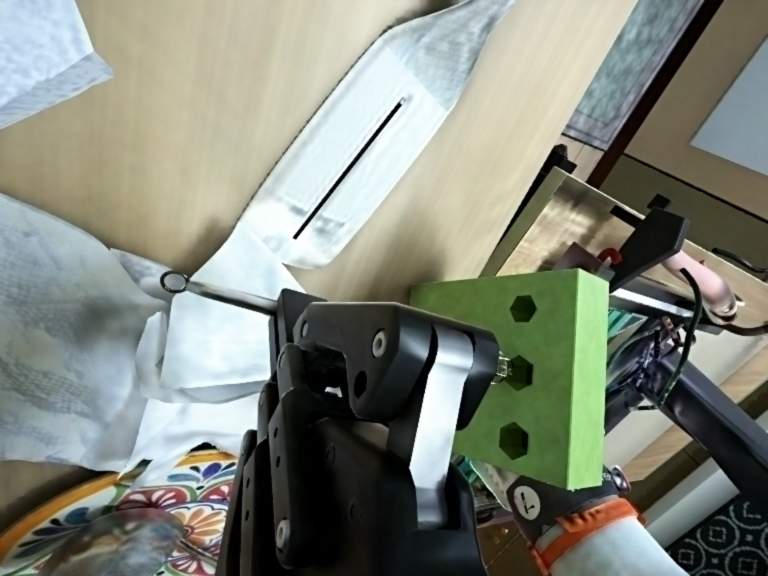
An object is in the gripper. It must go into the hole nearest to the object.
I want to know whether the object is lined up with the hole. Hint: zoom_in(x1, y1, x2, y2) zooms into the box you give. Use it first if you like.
zoom_in(460, 320, 560, 420)
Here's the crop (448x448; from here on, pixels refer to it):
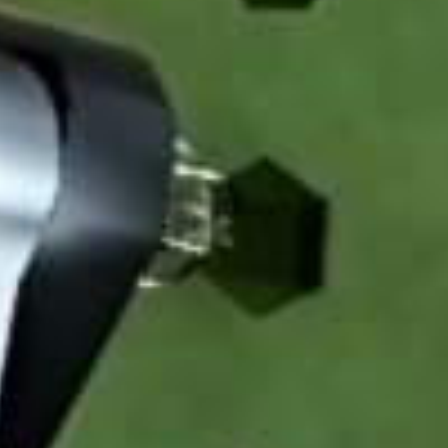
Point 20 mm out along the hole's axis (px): (159, 221)
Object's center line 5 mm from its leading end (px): (193, 218)
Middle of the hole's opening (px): (260, 237)
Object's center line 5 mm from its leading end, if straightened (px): (199, 222)
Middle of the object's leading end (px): (223, 226)
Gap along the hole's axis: 3 mm
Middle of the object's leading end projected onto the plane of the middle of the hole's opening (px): (236, 228)
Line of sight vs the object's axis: 46 degrees

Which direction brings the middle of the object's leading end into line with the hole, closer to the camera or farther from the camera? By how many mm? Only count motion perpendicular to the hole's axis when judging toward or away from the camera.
Closer, 3 mm

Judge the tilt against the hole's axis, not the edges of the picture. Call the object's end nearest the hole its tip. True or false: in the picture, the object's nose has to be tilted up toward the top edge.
True
